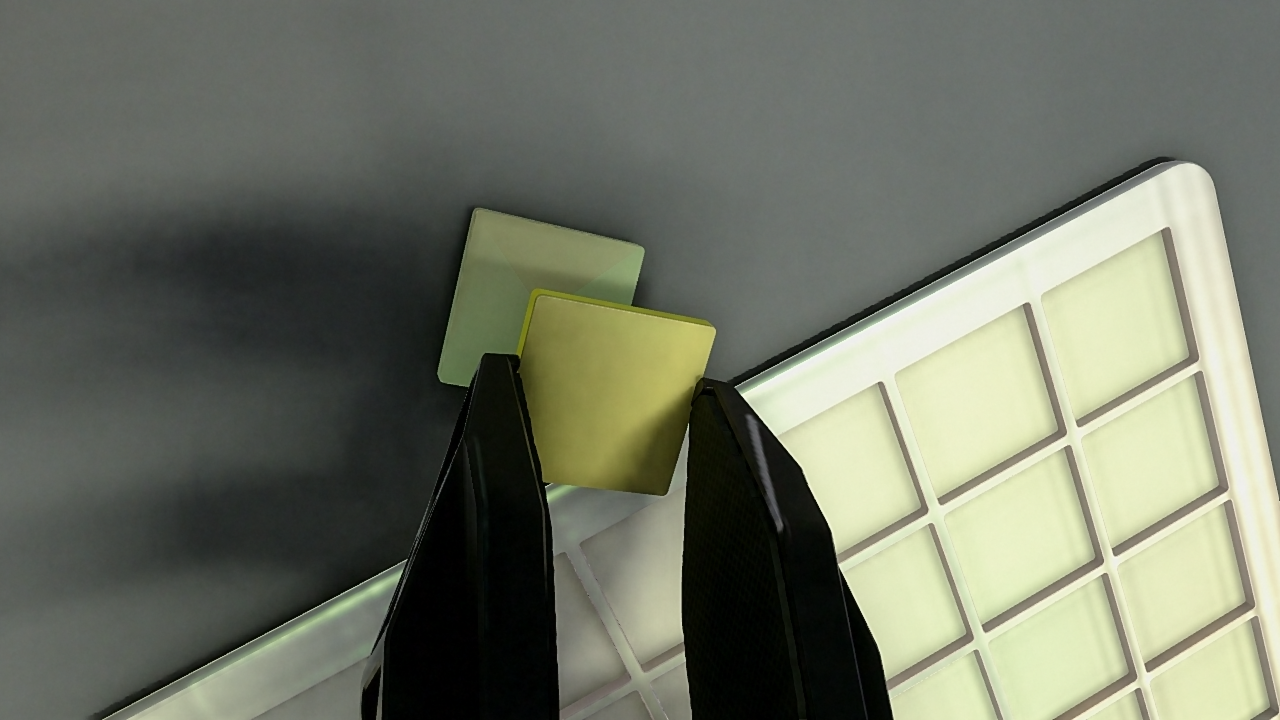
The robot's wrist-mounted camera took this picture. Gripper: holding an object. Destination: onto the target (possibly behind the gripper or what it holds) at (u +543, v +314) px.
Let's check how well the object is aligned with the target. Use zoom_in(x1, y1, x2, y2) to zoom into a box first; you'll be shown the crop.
zoom_in(280, 60, 850, 630)
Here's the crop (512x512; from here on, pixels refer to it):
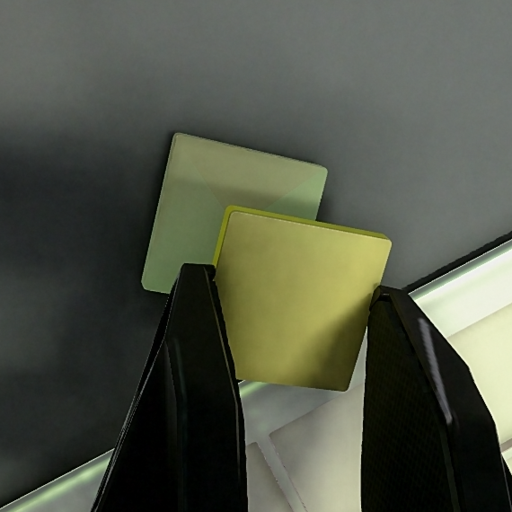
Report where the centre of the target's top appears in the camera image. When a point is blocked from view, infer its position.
(236, 228)
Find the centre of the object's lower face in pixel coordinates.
(287, 299)
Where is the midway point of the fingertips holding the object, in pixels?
(294, 285)
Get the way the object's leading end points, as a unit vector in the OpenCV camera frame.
[-0.30, -0.33, 0.89]
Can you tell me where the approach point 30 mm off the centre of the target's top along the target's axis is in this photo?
(277, 273)
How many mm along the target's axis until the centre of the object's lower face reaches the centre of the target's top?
15.1 mm
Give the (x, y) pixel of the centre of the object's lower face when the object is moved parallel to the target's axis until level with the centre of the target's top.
(266, 274)
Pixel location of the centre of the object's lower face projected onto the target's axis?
(255, 248)
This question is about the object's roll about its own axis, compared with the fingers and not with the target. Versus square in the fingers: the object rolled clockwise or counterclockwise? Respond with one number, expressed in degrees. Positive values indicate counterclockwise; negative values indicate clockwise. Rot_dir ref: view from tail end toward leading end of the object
0
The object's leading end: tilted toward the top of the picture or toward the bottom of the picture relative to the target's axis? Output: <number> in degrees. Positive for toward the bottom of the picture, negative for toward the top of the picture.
-5
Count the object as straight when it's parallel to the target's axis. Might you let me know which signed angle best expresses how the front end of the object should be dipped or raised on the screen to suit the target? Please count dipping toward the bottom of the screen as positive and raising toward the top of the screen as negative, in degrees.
+5°
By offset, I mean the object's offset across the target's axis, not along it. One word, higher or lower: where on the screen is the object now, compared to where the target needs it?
lower
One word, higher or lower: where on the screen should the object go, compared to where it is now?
higher
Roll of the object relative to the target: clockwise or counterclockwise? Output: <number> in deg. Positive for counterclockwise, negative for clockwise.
0
